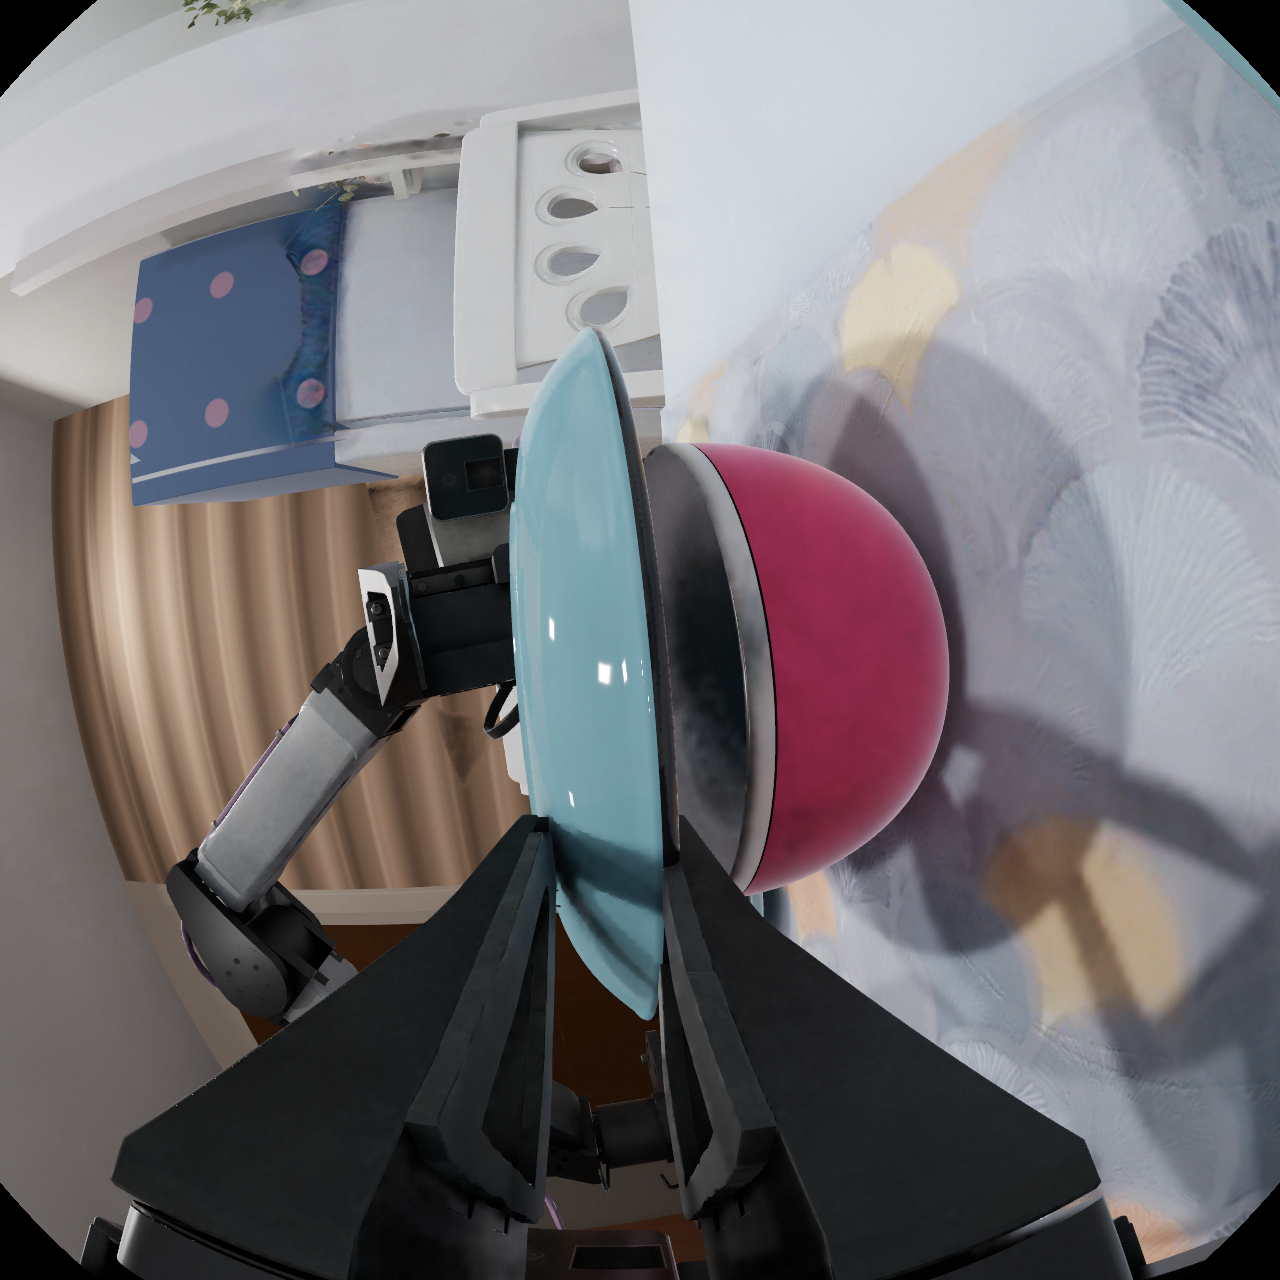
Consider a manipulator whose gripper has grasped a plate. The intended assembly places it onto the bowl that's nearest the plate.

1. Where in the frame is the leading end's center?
(603, 674)
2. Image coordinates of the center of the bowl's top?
(666, 675)
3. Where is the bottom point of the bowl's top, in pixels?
(686, 889)
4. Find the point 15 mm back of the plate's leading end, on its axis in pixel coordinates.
(548, 679)
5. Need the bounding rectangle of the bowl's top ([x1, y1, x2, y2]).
[625, 444, 746, 902]
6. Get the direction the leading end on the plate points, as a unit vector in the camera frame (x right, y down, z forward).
[0.98, -0.08, 0.16]
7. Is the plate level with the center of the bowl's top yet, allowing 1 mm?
No
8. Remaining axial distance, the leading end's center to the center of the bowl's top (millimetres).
16.4 mm
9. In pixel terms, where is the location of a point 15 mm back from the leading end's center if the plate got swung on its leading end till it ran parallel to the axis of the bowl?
(548, 680)
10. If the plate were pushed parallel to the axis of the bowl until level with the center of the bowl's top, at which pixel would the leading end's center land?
(661, 668)
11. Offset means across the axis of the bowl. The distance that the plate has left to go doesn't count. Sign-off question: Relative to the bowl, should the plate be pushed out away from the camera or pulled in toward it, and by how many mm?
In toward the camera, 5.5 mm
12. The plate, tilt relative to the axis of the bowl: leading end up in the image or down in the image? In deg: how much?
1° down
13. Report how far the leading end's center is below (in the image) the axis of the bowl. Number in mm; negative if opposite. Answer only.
-1.9
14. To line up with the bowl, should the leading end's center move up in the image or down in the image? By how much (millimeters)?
1.9 mm down
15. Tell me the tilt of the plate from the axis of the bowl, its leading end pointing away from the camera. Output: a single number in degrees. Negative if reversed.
-1
